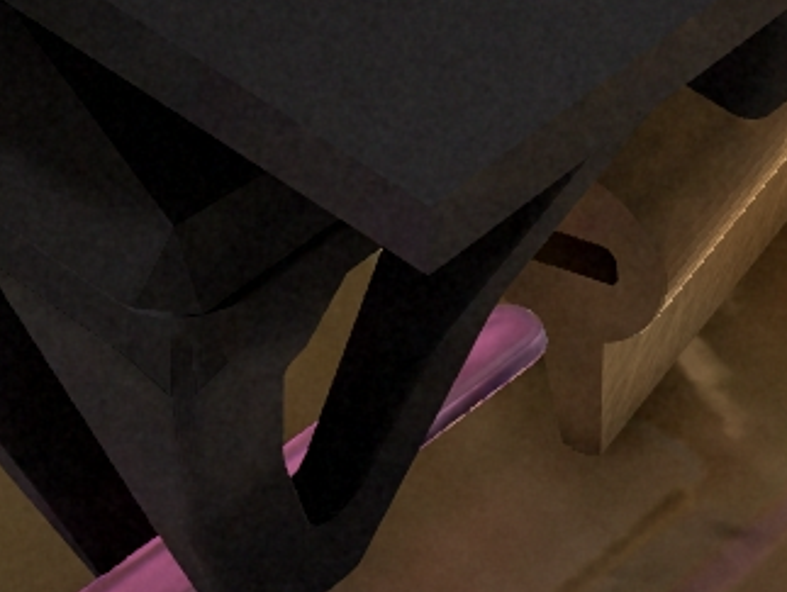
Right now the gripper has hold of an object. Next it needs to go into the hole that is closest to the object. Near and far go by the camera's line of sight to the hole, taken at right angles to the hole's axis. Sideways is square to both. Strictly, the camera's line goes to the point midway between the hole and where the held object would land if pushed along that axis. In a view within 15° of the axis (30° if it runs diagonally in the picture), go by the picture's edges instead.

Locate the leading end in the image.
[526, 315]

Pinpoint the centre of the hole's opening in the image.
[560, 250]

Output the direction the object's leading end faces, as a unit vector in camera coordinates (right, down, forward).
[0.60, -0.46, 0.65]

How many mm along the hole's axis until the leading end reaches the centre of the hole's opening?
10 mm

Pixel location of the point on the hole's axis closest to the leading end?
[510, 308]

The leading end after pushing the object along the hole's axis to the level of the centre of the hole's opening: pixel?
[576, 256]

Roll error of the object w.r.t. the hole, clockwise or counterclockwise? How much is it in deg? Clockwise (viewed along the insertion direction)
13° counterclockwise

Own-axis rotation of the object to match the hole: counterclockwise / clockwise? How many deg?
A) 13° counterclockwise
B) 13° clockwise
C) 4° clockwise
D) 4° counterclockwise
B

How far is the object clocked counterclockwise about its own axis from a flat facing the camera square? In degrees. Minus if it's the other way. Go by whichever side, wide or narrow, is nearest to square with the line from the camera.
-35

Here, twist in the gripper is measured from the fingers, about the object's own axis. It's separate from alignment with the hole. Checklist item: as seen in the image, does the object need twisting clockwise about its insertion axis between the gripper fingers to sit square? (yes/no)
Yes

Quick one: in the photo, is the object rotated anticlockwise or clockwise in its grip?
It's rotated anticlockwise in its grip.

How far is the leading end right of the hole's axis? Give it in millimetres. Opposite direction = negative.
2

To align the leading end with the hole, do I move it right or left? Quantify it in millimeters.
2 mm left

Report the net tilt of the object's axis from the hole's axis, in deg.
12
